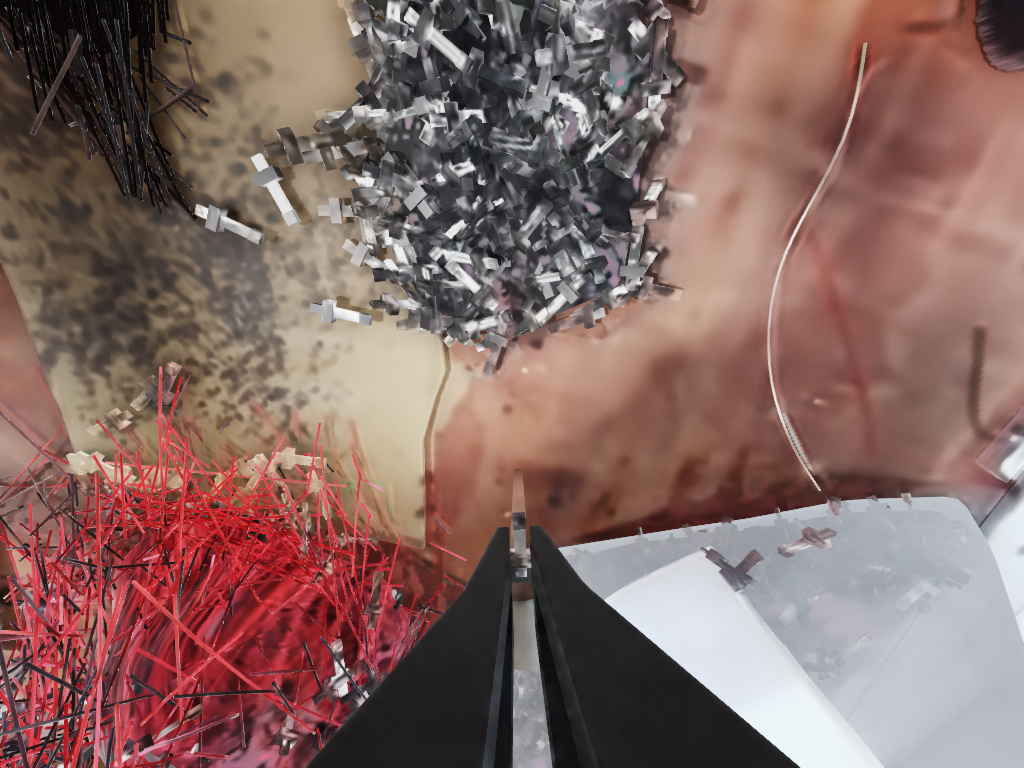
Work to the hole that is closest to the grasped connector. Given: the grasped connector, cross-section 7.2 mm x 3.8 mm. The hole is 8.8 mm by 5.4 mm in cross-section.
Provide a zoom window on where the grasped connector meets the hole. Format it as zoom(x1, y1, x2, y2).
zoom(450, 500, 600, 650)
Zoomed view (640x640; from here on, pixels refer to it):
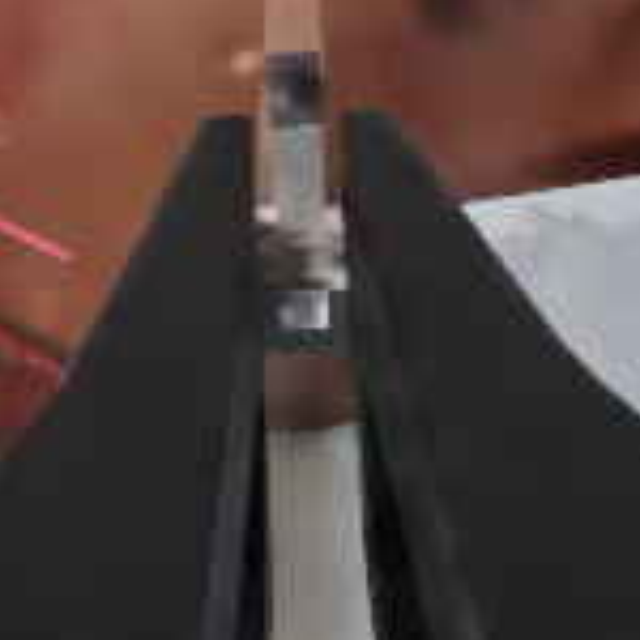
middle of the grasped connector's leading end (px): [304, 320]
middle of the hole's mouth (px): [296, 318]
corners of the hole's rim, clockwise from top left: [232, 288], [360, 285], [364, 350], [230, 353]
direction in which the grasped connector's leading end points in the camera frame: [0.04, 0.94, 0.34]
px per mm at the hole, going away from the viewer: 12.2
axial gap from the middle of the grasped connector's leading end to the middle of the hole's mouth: 2.2 mm
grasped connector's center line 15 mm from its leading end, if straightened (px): [298, 136]
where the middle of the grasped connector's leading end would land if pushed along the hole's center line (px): [305, 346]
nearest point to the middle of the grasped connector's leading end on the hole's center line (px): [296, 292]

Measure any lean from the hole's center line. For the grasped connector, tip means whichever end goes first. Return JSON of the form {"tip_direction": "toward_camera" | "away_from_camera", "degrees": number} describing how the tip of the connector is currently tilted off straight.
{"tip_direction": "toward_camera", "degrees": 2}

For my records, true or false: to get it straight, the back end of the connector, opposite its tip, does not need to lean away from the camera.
True

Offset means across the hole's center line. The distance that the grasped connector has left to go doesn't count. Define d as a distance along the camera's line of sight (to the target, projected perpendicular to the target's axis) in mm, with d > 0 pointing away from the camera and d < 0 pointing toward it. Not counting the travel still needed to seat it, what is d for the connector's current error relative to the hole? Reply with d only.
-2.3

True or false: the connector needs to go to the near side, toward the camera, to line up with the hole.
False

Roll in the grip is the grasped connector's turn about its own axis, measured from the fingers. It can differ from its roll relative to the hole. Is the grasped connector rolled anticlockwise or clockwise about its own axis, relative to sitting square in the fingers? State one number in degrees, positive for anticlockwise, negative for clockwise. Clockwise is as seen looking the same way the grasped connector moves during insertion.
-1

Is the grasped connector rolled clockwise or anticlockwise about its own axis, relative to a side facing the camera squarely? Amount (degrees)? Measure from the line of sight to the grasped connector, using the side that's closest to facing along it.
0 deg
